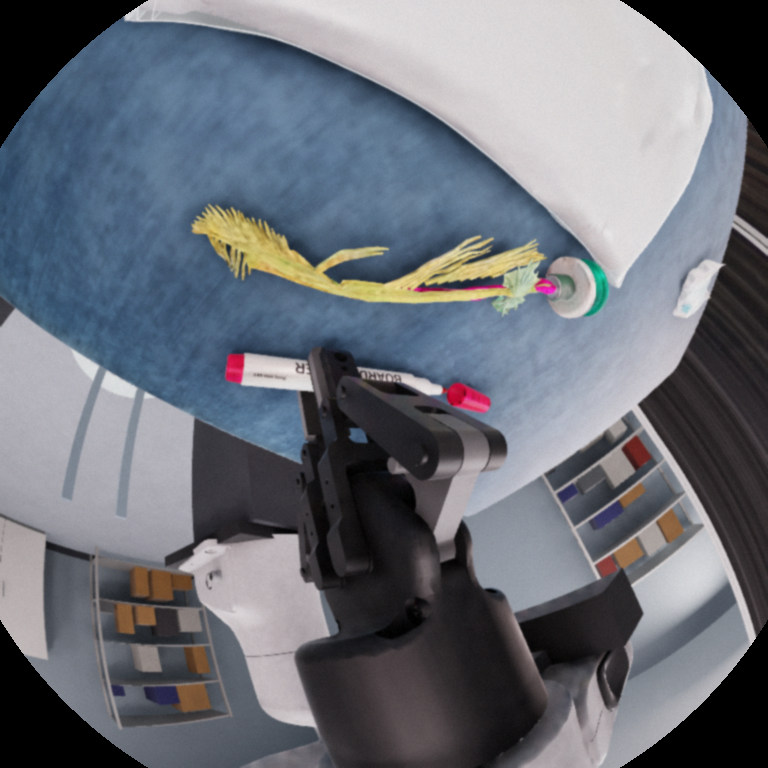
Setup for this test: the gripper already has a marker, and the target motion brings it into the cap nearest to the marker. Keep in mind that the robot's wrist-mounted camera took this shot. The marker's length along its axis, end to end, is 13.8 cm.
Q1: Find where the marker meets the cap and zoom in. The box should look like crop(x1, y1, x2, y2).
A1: crop(390, 340, 490, 440)
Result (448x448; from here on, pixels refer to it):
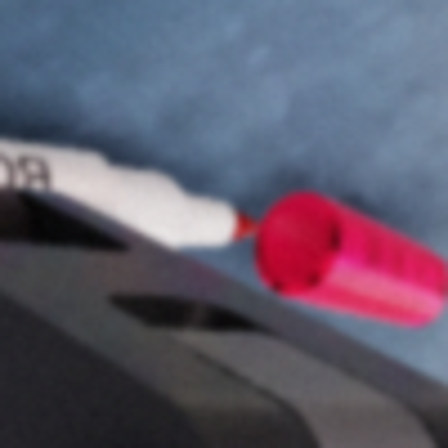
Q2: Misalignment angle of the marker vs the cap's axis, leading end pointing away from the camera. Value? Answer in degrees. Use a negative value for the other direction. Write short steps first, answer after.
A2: Leading end at [256, 227]
20 mm back along its center line: [153, 216]
If it were straight, that would be at [171, 196]
The difference has a component of 13.2 px away from the camera
At about 5.19 px/mm, that's 13.2 / 5.19 = 2.5 mm
Its rear end leans asin(2.5 / 20) = 7° that way, so its leading end points towards the camera
Answer: -7
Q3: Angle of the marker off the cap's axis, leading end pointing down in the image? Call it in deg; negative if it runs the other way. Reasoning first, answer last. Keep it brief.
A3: Leading end at [256, 227]
20 mm back along its center line: [153, 216]
If it were straight, that would be at [171, 196]
The difference has a component of 24.9 px down in the image
At about 7.11 px/mm, that's 24.9 / 7.11 = 3.5 mm
Its rear end leans asin(3.5 / 20) = 10° that way, so its leading end points up in the image
Answer: -10
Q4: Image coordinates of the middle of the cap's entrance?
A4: [296, 243]
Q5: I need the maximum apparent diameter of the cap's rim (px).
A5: 82 px
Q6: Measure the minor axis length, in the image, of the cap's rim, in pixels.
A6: 64 px
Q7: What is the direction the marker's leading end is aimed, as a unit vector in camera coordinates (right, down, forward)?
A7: [0.85, 0.09, 0.51]
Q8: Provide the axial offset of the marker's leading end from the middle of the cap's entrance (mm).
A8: 11.4 mm
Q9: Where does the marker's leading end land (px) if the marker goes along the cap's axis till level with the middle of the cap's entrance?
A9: [299, 243]
